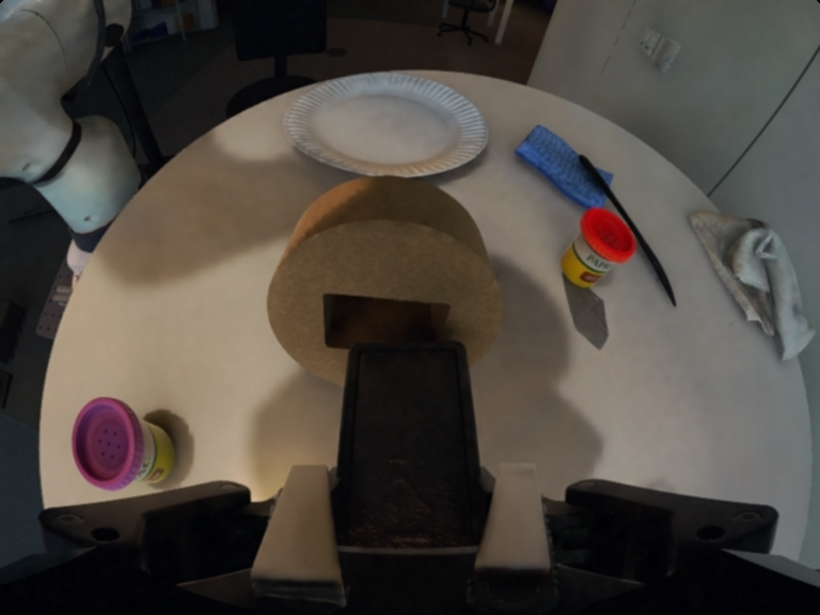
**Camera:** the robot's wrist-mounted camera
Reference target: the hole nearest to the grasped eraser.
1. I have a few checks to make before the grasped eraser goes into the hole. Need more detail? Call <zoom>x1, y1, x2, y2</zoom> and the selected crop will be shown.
<zoom>230, 235, 610, 615</zoom>
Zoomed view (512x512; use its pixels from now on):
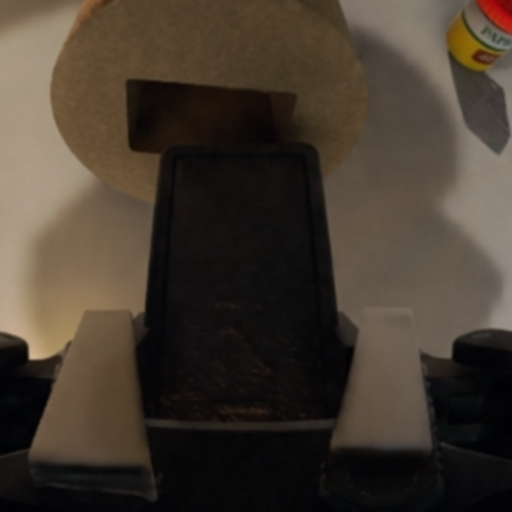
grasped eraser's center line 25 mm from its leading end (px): (240, 233)
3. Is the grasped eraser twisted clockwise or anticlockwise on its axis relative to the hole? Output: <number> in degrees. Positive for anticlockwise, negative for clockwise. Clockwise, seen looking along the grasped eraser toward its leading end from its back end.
8
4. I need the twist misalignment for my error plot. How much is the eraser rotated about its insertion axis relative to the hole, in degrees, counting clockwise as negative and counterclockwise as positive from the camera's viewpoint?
8°
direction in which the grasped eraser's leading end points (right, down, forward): [-0.01, -0.74, 0.67]
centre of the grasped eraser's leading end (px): (239, 167)
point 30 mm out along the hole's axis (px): (205, 196)
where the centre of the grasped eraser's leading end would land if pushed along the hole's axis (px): (239, 143)
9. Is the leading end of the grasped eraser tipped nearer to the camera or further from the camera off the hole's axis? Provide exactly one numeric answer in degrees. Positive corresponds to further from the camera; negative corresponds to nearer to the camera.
-5
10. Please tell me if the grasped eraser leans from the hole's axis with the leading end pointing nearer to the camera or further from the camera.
nearer
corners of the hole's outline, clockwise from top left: (125, 78), (298, 93), (278, 163), (128, 151)
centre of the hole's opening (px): (207, 124)
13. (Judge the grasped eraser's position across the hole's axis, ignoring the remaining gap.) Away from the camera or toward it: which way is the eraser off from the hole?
away
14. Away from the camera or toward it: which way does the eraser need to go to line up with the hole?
toward
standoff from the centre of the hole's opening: 11 mm
